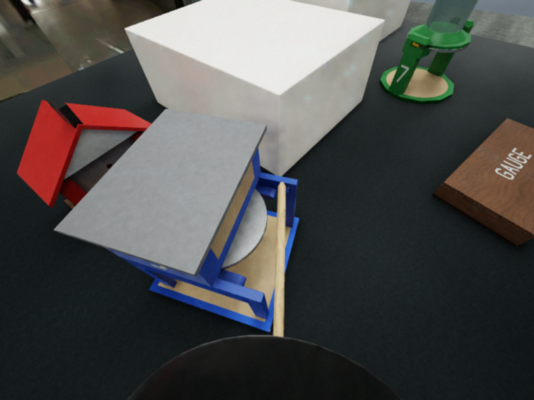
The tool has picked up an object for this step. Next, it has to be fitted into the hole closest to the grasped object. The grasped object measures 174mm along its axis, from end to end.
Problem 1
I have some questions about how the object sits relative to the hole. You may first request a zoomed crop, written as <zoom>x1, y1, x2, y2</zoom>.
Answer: <zoom>240, 130, 340, 230</zoom>
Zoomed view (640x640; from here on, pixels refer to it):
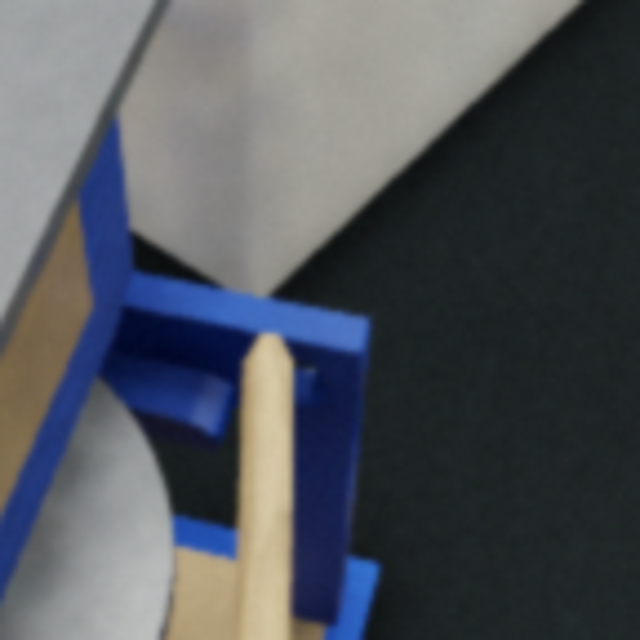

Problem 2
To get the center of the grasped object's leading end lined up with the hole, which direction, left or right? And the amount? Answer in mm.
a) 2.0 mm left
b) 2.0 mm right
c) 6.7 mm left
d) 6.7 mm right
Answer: d

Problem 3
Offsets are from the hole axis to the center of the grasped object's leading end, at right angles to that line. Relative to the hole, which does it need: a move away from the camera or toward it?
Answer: away

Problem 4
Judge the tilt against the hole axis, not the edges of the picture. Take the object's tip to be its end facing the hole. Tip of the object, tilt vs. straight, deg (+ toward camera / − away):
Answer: 4.5°

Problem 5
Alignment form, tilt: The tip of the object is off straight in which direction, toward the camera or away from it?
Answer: The tip is off straight by 4.5° toward the camera.

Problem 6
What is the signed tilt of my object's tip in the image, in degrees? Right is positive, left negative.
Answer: -14.9°

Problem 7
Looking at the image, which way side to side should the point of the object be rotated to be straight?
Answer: Right

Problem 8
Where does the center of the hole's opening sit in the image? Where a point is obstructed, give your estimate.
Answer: (296, 381)

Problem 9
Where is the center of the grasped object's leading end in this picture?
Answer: (269, 337)

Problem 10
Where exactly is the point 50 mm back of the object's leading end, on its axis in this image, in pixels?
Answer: (262, 629)

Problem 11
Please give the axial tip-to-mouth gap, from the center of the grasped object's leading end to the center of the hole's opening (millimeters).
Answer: 5.2 mm

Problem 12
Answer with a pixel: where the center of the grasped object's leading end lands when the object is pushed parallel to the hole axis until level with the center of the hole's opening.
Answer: (277, 312)

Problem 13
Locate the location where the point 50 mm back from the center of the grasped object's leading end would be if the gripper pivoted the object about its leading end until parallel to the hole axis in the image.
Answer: (178, 601)
